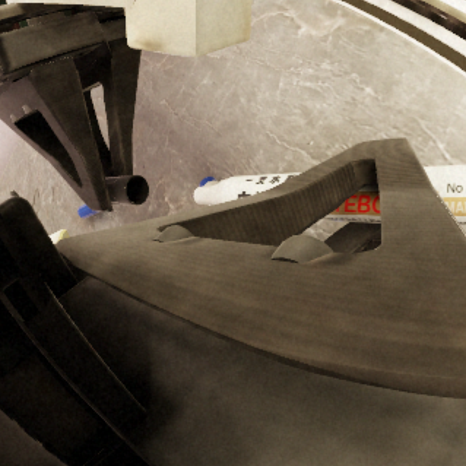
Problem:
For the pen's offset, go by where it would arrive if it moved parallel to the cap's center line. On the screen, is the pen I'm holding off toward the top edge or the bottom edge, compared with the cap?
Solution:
bottom
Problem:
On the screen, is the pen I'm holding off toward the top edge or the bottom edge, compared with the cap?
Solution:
bottom
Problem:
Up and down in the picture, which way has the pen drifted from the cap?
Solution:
Down
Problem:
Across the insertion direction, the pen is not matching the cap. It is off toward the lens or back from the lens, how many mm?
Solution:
Back from the lens, 2.8 mm.
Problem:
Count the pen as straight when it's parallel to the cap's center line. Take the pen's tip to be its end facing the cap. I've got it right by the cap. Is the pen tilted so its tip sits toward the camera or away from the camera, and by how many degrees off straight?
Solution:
Tip away from the camera, 7°
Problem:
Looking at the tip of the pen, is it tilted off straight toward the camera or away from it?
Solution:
Away
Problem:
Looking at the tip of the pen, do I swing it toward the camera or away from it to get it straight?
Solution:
Toward
